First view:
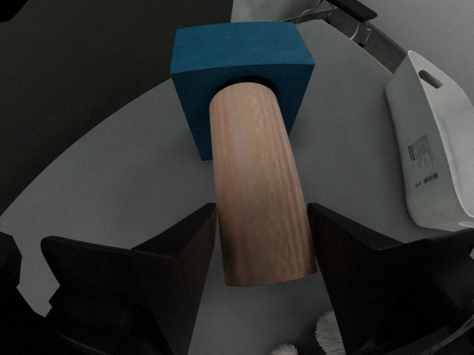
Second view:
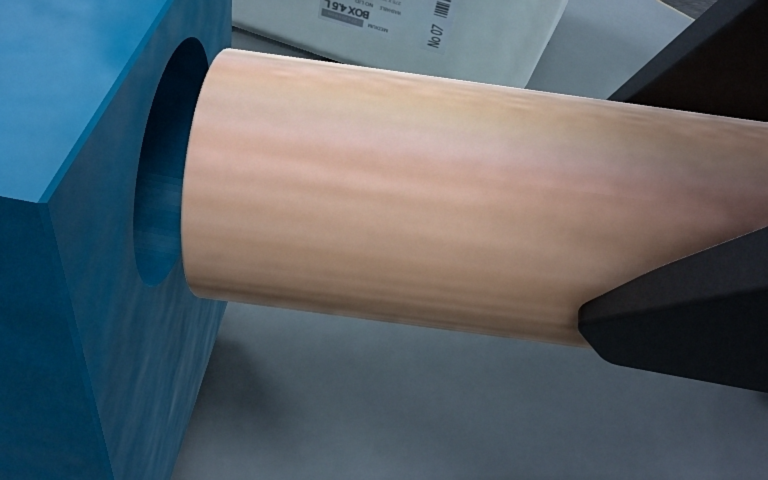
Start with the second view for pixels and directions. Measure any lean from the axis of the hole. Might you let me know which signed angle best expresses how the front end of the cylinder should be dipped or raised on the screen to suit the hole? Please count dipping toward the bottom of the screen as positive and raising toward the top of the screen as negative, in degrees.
-3°

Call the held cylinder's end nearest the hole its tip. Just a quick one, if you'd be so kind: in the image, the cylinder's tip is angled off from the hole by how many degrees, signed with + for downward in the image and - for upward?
+3°

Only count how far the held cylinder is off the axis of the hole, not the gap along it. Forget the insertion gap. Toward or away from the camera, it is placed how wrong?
Too much toward the camera
